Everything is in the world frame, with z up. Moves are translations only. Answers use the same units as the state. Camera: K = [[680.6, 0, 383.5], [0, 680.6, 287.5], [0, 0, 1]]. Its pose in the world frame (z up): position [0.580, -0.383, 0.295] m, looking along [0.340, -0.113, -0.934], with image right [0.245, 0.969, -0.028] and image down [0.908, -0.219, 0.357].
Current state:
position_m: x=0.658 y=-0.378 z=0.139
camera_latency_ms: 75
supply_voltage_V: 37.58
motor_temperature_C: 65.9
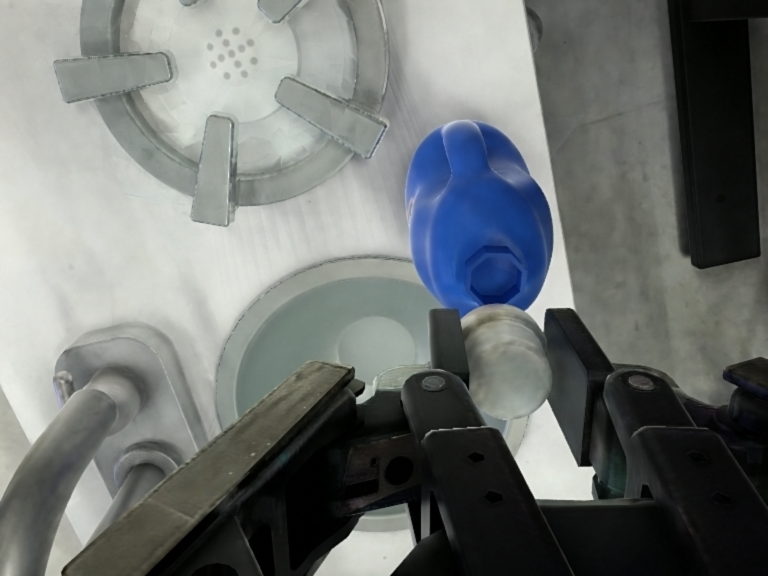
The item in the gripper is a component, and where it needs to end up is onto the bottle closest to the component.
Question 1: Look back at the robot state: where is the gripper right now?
x=0.658 y=-0.378 z=0.139
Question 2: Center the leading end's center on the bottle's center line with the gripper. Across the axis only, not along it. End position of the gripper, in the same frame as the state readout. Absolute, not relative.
x=0.656 y=-0.372 z=0.139
